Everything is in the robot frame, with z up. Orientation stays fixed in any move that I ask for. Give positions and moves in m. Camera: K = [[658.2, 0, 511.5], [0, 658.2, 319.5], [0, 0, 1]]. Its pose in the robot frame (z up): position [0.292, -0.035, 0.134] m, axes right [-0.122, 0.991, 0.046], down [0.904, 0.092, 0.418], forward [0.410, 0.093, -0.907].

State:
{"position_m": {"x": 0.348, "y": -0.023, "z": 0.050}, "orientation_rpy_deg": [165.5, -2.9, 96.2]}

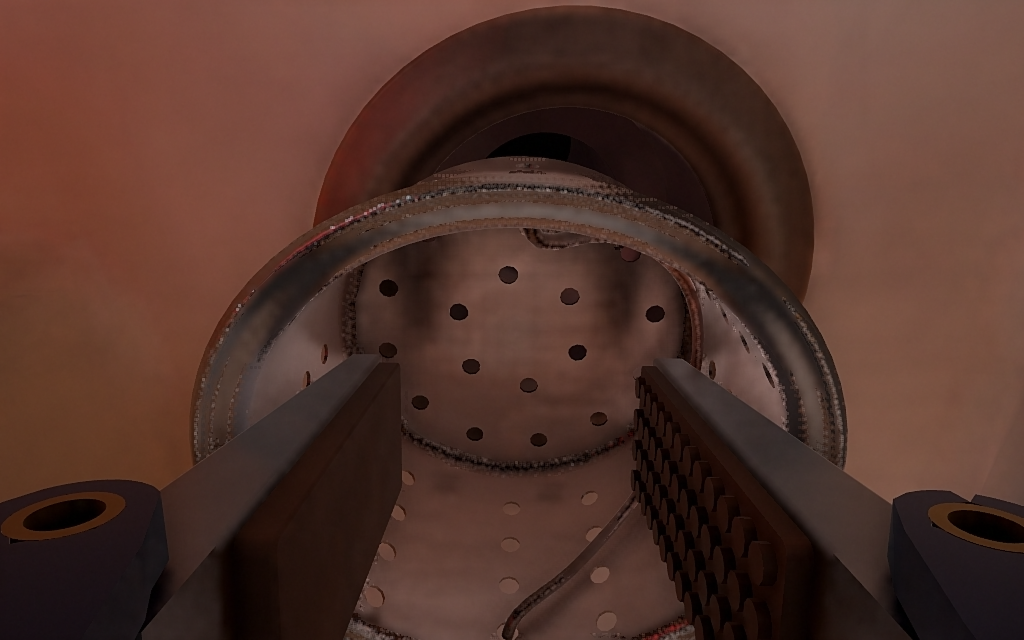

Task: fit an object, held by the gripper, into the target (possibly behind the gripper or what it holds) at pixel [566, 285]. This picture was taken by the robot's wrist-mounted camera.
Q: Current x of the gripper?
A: 0.348 m
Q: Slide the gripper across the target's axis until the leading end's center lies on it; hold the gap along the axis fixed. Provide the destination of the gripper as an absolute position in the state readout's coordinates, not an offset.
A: {"x": 0.350, "y": -0.010, "z": 0.050}
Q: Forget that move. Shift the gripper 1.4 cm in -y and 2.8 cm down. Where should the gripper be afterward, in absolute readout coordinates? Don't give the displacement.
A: {"x": 0.348, "y": -0.037, "z": 0.022}
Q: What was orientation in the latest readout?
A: [165.5, -2.9, 96.2]
